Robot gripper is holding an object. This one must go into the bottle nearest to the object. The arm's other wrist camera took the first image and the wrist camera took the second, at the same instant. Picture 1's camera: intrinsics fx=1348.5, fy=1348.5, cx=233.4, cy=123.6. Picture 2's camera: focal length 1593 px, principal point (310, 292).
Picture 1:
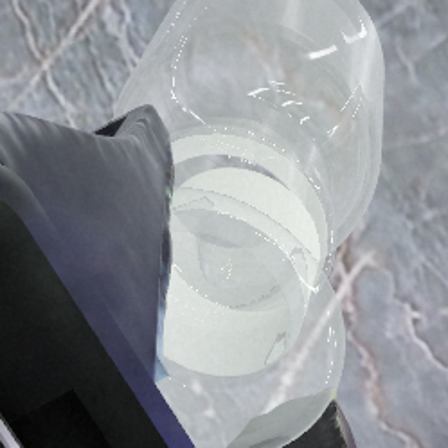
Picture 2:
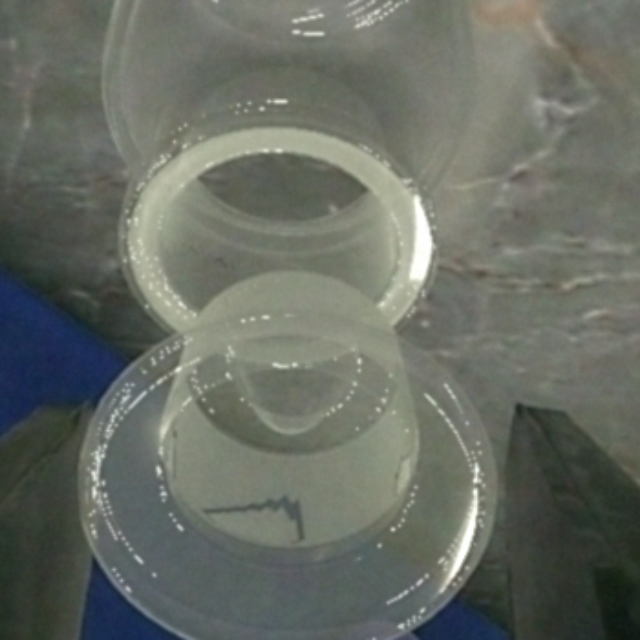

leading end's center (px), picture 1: (239, 241)
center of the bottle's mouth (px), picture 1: (218, 235)
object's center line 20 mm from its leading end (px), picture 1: (196, 320)
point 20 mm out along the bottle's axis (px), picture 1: (199, 299)
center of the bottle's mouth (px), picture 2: (279, 252)
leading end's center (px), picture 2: (292, 366)
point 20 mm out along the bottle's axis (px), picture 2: (270, 380)
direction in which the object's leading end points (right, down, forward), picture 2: [0.01, -0.49, 0.87]
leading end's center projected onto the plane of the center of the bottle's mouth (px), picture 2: (296, 296)
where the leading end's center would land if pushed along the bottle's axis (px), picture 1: (248, 208)
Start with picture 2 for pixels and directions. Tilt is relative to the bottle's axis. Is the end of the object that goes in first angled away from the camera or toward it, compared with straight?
away
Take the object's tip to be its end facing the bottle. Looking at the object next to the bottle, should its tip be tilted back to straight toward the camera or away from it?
Its tip should be tilted back toward the camera.
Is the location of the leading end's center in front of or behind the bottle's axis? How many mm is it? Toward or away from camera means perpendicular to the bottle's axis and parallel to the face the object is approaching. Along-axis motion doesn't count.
behind, 5.9 mm
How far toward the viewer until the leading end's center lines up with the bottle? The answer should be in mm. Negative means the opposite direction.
5.9
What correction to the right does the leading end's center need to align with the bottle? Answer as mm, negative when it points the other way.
-2.1
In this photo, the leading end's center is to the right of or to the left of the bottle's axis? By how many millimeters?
right, 2.1 mm
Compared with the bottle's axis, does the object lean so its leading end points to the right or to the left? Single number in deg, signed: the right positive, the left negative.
0
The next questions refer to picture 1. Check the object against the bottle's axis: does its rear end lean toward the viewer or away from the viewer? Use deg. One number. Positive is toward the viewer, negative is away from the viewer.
-6
